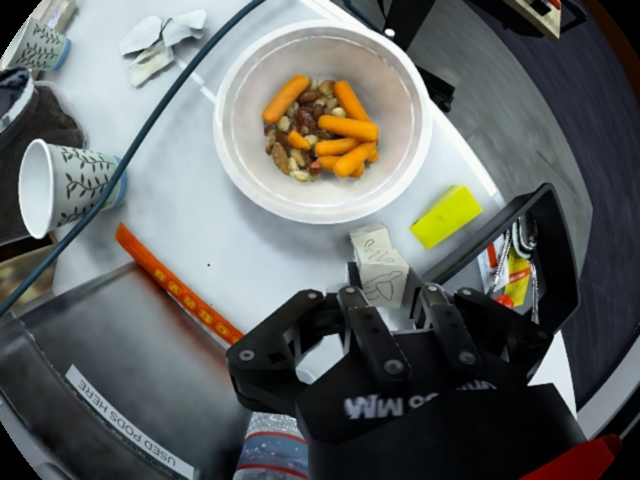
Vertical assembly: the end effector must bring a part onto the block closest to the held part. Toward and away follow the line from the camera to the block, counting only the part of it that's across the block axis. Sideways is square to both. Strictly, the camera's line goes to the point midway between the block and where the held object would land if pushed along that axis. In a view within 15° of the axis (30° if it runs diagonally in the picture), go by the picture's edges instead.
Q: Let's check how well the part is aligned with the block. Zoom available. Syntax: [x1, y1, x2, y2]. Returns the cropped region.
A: [300, 200, 410, 310]
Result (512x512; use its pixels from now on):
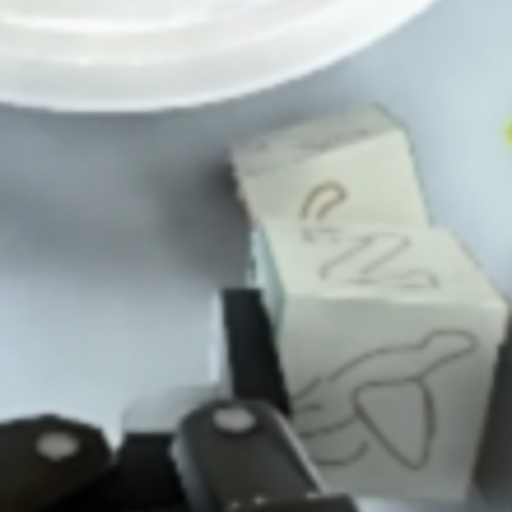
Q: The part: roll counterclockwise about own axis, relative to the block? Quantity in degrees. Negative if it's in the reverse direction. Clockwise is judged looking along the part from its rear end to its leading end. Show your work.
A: Across its leading end, its midline runs from x=244, y=308 to x=437, y=319
Matched to the block, that would run from x=247, y=343 to x=436, y=284
So it's rolled about 22° clockwise
Final answer: -22
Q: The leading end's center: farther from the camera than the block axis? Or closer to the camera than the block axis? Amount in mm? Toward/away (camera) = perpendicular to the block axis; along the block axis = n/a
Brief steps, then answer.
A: Leading end at x=342, y=314, block at x=345, y=233
Gap along the axis ≈ 24.7 mm
Pushed straight on, it lands at x=320, y=268
Its miss has a component of 17.5 px farther from the camera
Scale that way ≈ 5.51 px/mm
Offset = 17.5 / 5.51 = 3.2 mm
Final answer: 3.2 mm farther
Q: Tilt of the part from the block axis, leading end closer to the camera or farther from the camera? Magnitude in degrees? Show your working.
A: Leading end at x=342, y=314
20 mm back along its center line: x=367, y=372
If it were straight, that would be at x=365, y=361
The difference has a component of 10.5 px farther from the camera
At about 6.63 px/mm, that's 10.5 / 6.63 = 1.6 mm
Its rear end leans asin(1.6 / 20) = 5° that way, so its leading end points closer to the camera
Final answer: 5° closer
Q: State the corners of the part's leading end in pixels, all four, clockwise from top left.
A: x=255, y=215, x=453, y=229, x=420, y=404, x=232, y=394
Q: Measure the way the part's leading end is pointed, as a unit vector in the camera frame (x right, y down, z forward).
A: [0.02, -0.30, 0.95]
